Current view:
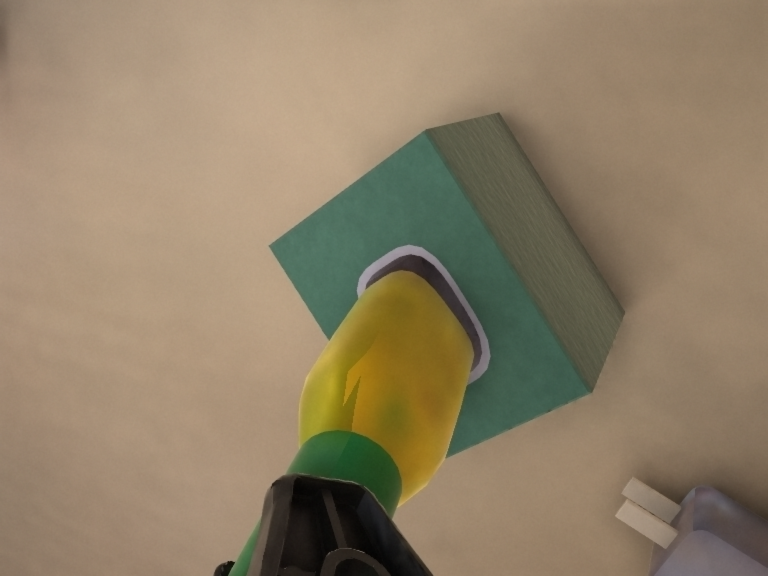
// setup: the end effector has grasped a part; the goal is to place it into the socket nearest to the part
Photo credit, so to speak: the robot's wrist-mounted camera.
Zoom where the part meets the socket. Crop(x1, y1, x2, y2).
crop(210, 70, 640, 500)
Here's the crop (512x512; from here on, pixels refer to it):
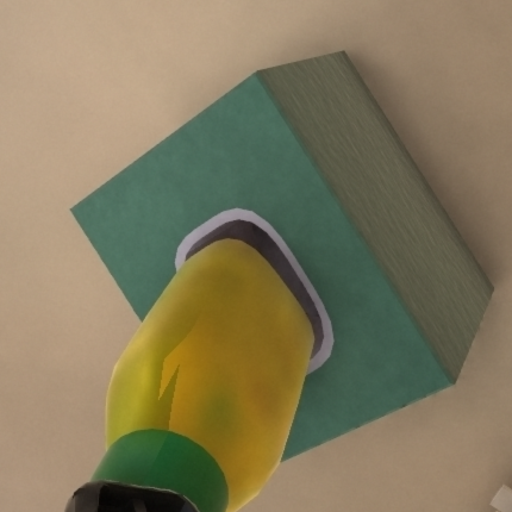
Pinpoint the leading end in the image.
[246, 306]
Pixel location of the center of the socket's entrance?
[252, 300]
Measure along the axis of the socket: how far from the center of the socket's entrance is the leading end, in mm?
4.3 mm
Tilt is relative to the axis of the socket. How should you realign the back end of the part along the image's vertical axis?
Tilt it up
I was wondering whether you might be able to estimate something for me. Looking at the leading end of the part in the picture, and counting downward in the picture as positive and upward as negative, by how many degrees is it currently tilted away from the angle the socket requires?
-6°
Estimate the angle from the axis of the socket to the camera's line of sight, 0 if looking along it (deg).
29
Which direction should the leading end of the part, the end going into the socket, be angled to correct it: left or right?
right
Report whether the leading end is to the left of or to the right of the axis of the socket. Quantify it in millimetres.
0.6 mm right
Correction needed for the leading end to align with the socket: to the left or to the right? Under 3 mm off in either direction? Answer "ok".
ok
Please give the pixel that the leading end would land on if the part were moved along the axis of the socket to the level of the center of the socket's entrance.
[254, 299]
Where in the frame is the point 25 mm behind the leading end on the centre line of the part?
[217, 371]
